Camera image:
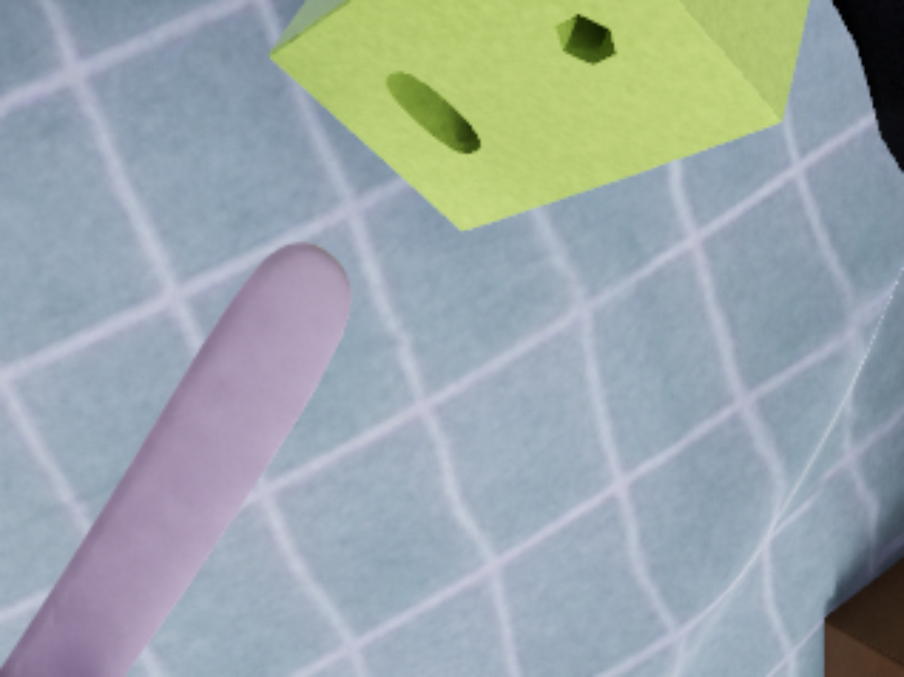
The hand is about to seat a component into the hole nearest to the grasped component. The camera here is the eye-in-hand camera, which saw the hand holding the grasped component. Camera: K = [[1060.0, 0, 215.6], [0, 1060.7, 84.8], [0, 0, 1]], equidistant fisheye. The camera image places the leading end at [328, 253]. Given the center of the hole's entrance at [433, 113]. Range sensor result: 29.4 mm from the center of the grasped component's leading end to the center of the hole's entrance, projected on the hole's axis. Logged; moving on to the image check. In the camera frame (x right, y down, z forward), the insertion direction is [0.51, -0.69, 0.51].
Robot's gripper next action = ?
Shift the component 3.1 mm right. Then slide it straight in.
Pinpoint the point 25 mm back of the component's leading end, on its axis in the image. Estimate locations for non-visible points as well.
[235, 400]
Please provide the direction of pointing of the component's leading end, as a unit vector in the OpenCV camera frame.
[0.52, -0.69, 0.50]
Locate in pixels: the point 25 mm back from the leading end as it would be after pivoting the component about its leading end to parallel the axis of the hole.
[238, 401]
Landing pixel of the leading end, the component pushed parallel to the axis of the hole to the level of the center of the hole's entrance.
[415, 104]
